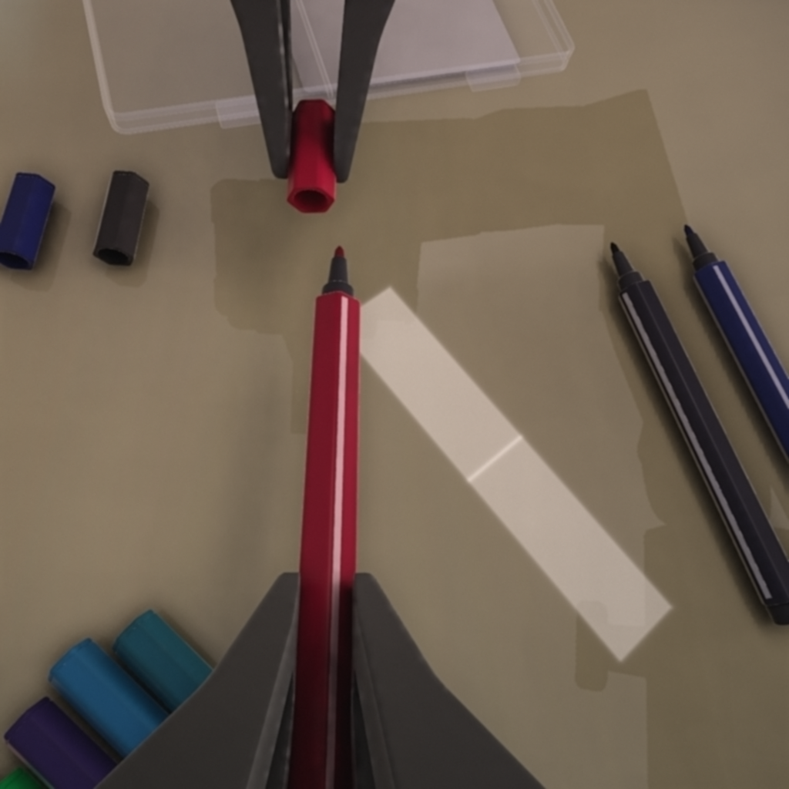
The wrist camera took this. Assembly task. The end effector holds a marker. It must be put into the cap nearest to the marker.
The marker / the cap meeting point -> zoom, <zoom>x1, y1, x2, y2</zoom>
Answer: <zoom>220, 120, 480, 380</zoom>
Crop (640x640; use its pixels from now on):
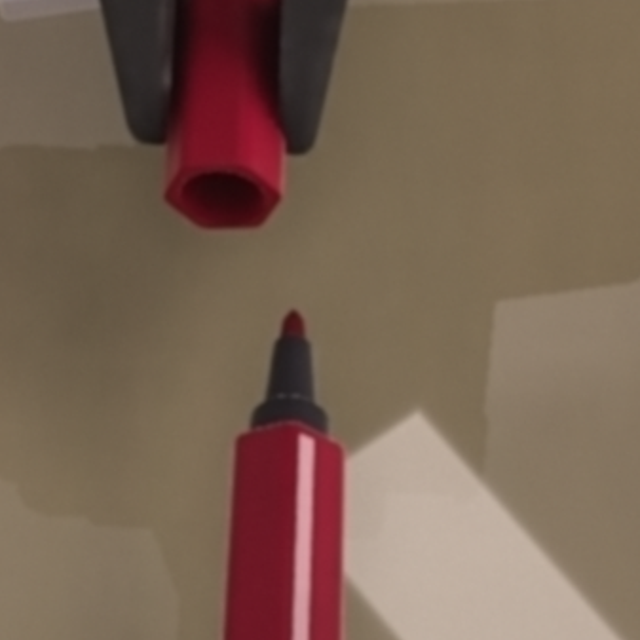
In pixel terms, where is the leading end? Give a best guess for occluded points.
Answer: (294, 309)
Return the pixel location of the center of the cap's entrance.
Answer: (222, 199)
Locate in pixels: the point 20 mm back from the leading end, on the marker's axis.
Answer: (287, 479)
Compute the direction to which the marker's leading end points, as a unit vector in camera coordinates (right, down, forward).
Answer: [-0.02, -0.87, 0.49]
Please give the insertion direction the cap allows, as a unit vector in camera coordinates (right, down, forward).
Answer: [0.00, -0.95, 0.32]
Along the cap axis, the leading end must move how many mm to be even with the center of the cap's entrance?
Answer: 11.6 mm
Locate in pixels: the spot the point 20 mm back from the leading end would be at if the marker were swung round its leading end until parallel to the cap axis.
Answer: (288, 500)
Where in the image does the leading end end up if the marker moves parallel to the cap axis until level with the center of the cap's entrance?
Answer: (297, 206)
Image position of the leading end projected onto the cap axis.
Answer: (217, 303)
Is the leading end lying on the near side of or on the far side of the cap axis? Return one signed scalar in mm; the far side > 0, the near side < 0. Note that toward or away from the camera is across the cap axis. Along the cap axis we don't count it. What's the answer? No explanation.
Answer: 0.2
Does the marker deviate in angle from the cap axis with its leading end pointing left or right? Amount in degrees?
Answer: 1 degree right
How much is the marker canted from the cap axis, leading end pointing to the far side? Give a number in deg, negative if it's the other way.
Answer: 10
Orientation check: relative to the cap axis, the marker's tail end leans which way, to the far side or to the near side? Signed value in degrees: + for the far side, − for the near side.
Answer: -10
